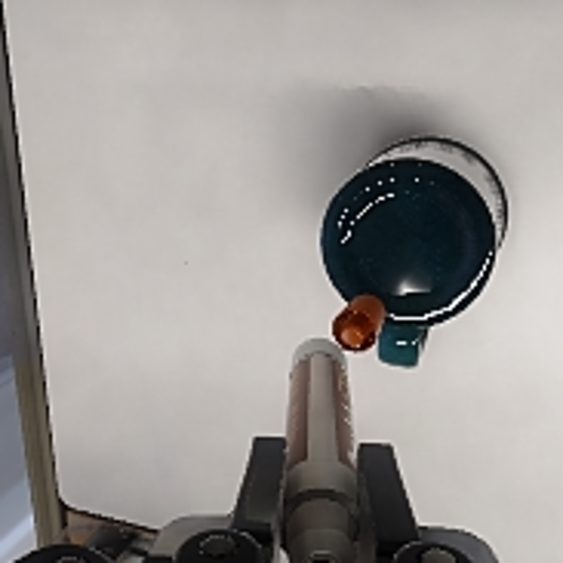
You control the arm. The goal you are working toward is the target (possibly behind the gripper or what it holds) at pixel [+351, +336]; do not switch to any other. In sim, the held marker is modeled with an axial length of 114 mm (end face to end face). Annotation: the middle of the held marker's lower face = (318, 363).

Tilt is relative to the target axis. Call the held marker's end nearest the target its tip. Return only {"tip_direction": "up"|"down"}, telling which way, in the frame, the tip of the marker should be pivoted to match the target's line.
{"tip_direction": "up"}

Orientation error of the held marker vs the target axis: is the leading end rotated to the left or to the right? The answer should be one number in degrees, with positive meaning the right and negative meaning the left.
-16.8

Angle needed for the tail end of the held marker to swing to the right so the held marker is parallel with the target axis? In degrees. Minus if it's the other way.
-16.8

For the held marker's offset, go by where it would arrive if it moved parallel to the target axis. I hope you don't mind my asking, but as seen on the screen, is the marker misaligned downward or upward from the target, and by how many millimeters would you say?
Upward, 5.0 mm

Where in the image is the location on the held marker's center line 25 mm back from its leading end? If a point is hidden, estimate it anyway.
(319, 392)

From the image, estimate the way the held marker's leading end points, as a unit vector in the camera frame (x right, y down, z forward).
[0.02, -0.22, 0.97]

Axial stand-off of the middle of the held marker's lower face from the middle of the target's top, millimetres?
Hard to tell from this far: probably 29 to 55 mm. A closer look would settle it.

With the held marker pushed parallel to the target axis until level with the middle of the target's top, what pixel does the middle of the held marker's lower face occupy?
(347, 323)

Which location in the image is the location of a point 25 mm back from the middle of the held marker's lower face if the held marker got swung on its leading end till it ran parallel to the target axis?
(293, 399)
